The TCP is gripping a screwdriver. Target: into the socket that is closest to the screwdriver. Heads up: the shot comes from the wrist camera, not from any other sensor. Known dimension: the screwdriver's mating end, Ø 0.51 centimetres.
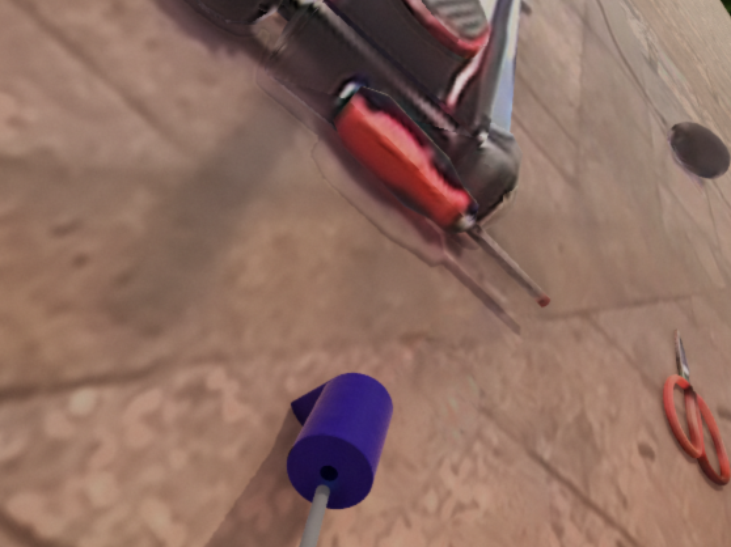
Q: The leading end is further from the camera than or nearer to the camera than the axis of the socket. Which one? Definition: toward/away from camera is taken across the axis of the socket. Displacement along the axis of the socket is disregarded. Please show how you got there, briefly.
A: Leading end at (323, 490), socket at (328, 473)
Gap along the axis ≈ 2.8 mm
Pushed straight in, it lands at (324, 486)
Its miss has a component of 13.5 px further from the camera
Scale that way ≈ 2.14 px/mm
Offset = 13.5 / 2.14 = 6.3 mm
=> further
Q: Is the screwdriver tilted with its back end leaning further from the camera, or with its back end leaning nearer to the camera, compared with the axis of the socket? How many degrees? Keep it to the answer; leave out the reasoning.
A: nearer, 6 deg
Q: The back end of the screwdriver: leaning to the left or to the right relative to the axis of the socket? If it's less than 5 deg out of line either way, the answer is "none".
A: none
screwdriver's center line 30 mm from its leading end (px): (309, 541)
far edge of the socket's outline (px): (326, 480)
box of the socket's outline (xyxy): [319, 465, 337, 480]
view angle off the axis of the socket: 38 deg
